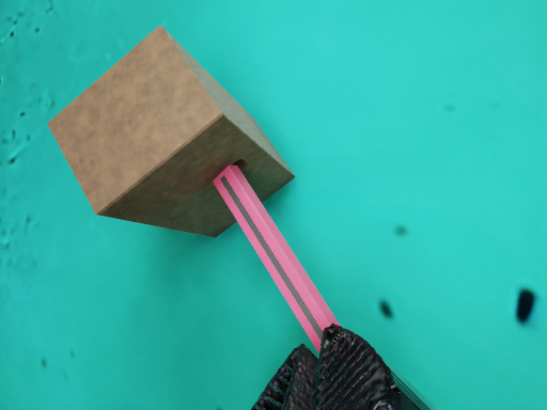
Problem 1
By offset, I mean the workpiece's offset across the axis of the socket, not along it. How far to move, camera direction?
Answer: 4.7 mm away from the camera.
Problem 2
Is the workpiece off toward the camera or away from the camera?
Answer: toward the camera
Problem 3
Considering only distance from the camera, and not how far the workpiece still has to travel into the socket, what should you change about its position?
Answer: Move it farther from the camera
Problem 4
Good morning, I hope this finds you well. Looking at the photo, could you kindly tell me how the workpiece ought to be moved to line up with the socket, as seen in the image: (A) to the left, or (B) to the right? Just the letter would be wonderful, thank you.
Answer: B
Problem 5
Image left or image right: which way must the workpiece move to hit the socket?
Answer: Image right
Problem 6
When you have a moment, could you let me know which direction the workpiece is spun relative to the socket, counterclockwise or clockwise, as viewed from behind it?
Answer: Counterclockwise
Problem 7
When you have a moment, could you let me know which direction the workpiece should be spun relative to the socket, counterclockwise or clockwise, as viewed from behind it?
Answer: Clockwise
